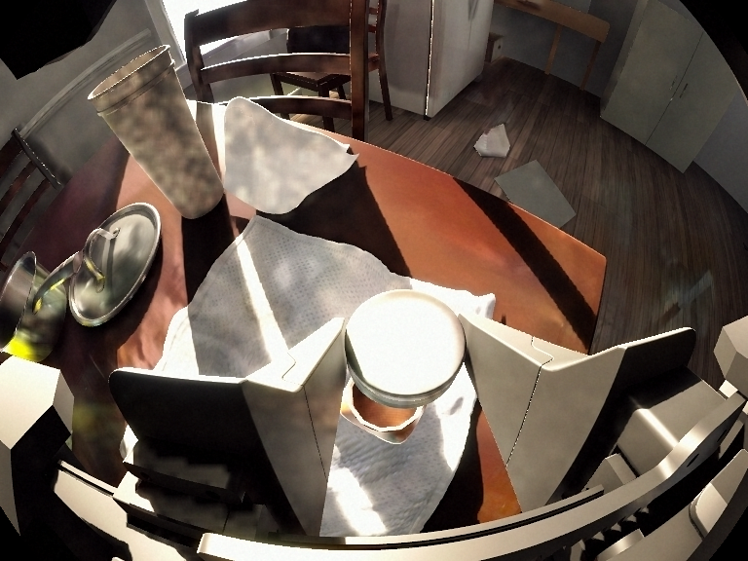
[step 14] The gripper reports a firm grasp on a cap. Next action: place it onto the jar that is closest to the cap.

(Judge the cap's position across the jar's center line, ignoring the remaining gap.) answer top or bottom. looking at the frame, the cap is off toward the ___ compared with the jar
top
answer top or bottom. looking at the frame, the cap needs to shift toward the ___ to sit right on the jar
bottom
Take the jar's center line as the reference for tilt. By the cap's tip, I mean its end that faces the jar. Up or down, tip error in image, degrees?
Down 11°
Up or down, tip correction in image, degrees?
Up 11°
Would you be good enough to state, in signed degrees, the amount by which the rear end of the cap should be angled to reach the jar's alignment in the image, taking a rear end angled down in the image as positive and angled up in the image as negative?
+11°
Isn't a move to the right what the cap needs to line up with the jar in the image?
No
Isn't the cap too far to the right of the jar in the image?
Yes
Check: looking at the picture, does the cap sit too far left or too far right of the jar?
Too far right
